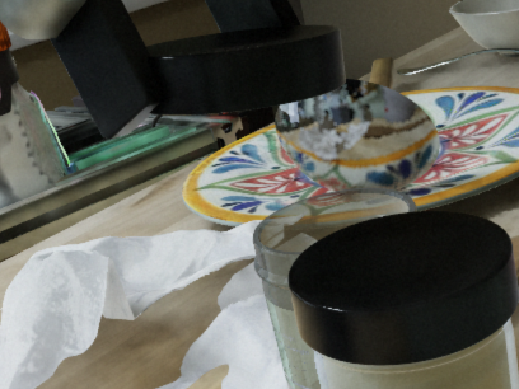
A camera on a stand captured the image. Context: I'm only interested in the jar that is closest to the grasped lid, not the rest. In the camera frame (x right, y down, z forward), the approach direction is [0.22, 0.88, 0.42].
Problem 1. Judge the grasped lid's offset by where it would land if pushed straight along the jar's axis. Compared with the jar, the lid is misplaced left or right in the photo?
Left
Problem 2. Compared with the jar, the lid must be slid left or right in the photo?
Right
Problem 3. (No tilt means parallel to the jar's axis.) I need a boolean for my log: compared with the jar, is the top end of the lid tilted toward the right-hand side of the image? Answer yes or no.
yes
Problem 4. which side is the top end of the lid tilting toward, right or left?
right
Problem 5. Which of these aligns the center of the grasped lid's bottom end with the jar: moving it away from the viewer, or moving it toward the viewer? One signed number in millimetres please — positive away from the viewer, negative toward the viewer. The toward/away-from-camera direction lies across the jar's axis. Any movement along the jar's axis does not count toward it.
12
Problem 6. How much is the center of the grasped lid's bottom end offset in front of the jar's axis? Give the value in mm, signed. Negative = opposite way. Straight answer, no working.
12
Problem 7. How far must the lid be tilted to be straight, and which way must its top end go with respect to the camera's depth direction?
3 degrees, top end toward the camera
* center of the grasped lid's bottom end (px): [240, 93]
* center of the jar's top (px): [332, 218]
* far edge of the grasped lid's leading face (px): [240, 78]
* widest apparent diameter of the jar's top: 166 px
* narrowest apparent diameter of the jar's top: 59 px
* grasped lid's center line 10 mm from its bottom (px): [235, 51]
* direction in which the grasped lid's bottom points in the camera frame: [0.11, 0.92, 0.37]
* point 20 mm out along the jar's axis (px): [318, 150]
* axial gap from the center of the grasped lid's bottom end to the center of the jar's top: 42 mm
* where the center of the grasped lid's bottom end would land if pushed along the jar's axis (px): [277, 247]
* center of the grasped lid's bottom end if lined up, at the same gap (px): [301, 69]
